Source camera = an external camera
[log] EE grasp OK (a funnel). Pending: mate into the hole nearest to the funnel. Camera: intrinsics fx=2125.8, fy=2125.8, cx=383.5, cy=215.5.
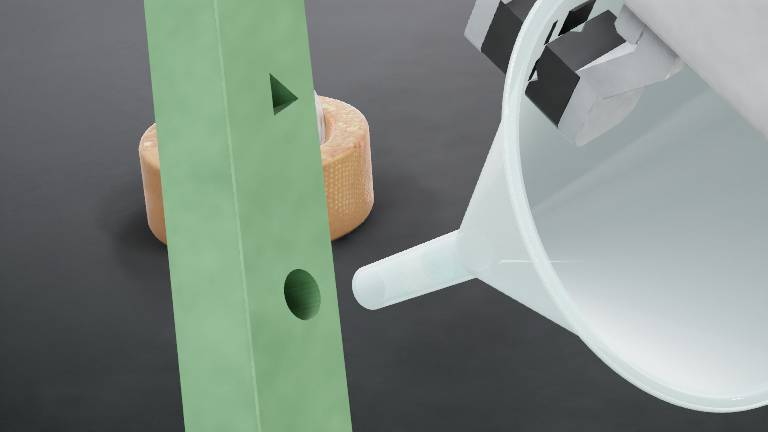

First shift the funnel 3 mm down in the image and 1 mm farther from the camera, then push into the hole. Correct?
Not yet. That move goes the wrong way. Tilt the funnel's back end 2.6 deg down in the image and 12.7 deg farther from the camera, pivoting on its leading end. Shift the funnel 3 mm up in the image and 1 mm farther from the camera. Then slide it straight in.
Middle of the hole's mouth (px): (302, 294)
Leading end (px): (370, 287)
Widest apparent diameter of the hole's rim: 52 px
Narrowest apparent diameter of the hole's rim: 35 px
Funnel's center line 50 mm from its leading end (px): (504, 240)
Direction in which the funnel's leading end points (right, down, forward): [-0.57, 0.23, 0.79]
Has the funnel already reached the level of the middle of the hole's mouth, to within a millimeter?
No
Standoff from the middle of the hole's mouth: 22 mm
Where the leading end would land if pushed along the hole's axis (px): (301, 306)
